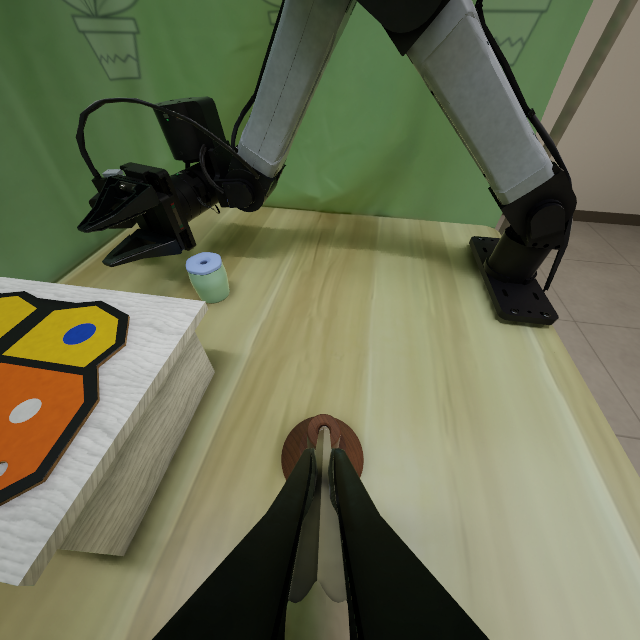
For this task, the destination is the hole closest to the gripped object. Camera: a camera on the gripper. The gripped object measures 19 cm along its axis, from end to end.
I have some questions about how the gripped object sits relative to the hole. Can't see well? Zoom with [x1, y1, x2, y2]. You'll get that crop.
[270, 370, 370, 470]
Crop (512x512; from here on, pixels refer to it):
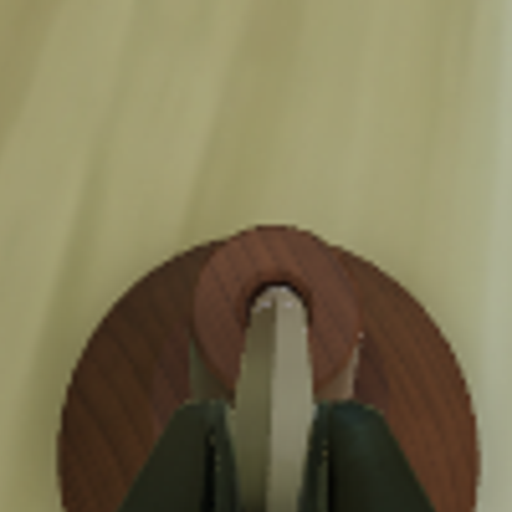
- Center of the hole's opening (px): (275, 306)
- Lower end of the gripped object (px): (278, 311)
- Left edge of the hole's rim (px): (240, 304)
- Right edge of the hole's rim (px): (310, 309)
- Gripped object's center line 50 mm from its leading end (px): (276, 370)
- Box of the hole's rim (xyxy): [240, 272, 310, 342]
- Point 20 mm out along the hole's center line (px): (278, 249)
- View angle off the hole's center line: 21.4°
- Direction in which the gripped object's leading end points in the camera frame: [0.02, 0.27, 0.96]
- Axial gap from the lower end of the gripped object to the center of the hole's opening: 5.6 mm
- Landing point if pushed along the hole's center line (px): (277, 326)
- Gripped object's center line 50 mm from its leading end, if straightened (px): (287, 144)
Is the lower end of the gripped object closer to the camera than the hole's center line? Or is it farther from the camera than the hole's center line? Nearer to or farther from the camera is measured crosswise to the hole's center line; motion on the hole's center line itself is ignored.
Closer
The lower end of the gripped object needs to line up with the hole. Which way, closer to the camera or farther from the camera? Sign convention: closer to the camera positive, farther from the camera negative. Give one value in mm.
-2.9
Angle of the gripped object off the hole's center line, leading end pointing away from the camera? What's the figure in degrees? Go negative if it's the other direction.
28.0
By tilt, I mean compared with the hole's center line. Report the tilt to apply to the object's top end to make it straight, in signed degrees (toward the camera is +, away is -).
-28.0°
